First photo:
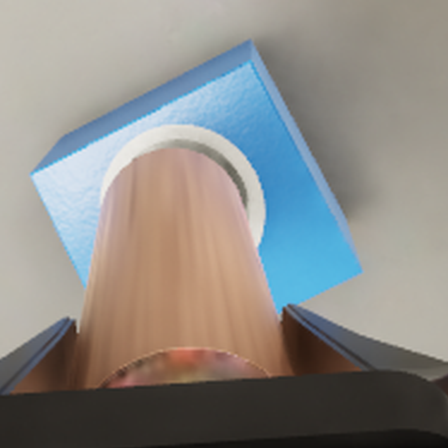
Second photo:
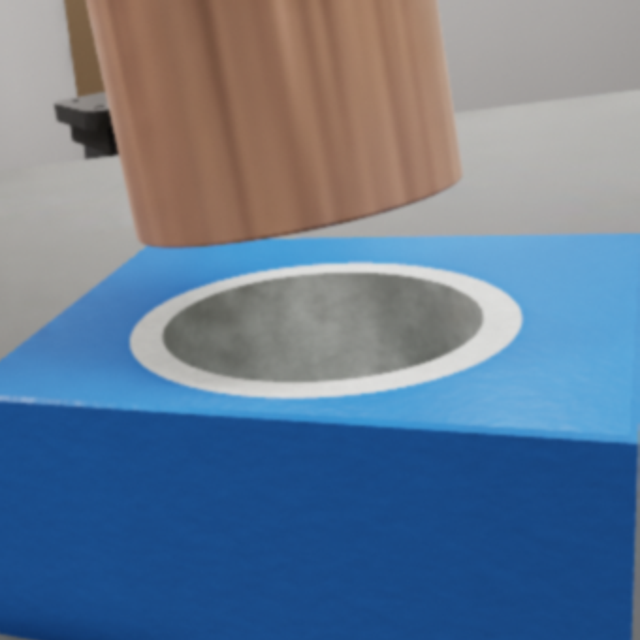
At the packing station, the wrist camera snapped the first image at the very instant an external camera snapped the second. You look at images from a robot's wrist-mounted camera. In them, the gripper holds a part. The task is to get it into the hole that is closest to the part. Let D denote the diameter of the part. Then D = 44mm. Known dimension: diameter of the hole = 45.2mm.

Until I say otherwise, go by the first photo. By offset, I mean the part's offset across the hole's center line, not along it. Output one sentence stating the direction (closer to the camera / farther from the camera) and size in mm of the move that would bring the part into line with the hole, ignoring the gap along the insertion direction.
Move it 3.7 mm farther from the camera.

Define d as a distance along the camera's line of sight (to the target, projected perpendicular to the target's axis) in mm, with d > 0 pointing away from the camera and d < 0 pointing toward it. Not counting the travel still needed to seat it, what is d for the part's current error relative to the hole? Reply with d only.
-3.7
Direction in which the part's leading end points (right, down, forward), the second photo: [0.23, 0.95, 0.22]
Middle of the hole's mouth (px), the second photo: (316, 320)

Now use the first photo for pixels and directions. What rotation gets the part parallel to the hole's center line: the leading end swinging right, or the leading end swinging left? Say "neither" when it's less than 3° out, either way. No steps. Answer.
Right
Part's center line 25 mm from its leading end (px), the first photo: (174, 263)
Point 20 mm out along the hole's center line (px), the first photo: (174, 237)
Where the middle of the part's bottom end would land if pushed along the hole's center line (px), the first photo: (178, 196)
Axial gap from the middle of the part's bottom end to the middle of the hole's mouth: 18.3 mm
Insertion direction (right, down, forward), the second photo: [0.15, 0.93, 0.33]

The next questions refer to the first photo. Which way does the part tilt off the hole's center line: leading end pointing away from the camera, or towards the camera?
Away
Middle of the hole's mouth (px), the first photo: (181, 208)
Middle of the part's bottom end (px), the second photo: (294, 206)
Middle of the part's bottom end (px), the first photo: (171, 221)
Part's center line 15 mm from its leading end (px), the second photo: (274, 98)
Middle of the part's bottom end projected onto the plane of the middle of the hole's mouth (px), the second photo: (303, 330)
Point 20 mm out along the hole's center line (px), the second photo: (307, 187)

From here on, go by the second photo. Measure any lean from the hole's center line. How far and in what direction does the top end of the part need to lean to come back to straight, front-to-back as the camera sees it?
6° toward the camera

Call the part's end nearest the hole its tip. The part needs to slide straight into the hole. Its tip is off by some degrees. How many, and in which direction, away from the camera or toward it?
6 degrees, toward the camera.
